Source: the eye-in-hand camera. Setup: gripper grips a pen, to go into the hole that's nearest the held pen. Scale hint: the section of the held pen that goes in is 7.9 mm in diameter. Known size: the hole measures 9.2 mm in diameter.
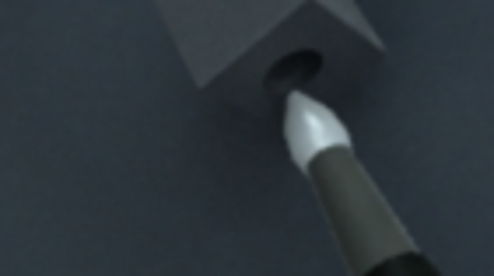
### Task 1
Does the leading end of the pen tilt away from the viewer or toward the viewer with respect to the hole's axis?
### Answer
Away

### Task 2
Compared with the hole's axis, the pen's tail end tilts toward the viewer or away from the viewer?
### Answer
Toward

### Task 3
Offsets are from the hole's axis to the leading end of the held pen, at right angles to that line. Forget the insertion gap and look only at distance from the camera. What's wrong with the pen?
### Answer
Too far from the camera.

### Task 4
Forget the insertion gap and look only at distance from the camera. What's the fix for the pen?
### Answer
Move it toward the camera.
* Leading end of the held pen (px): (293, 96)
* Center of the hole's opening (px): (292, 72)
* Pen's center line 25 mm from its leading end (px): (367, 233)
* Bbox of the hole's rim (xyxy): [262, 49, 322, 94]
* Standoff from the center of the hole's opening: 2.0 mm
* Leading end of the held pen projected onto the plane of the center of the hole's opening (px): (287, 85)
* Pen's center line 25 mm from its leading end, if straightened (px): (378, 245)
